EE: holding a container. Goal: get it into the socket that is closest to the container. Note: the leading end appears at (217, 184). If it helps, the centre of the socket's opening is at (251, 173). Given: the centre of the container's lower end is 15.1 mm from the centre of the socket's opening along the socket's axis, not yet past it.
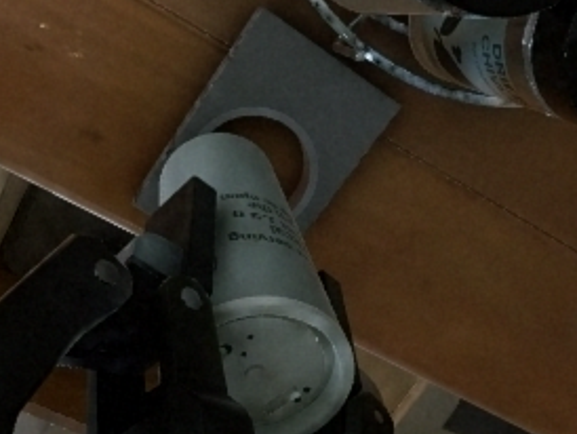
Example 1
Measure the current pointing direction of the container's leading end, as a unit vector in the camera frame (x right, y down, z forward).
[-0.08, -0.44, 0.89]
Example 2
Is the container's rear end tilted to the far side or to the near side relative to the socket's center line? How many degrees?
Far side, 9 degrees
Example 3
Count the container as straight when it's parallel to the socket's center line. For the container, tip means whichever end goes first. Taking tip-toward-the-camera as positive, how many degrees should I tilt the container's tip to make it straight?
-9 degrees
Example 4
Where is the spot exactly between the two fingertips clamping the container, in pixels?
(246, 246)
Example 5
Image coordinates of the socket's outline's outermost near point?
(236, 117)
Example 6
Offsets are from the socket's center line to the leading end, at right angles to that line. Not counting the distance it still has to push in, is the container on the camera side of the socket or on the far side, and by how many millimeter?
On the camera side, 4.1 mm.
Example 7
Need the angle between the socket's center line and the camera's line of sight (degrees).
18 degrees
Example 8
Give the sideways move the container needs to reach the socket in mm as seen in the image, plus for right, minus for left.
+13.5 mm
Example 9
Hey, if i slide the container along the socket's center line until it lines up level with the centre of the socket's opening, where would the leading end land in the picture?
(215, 173)
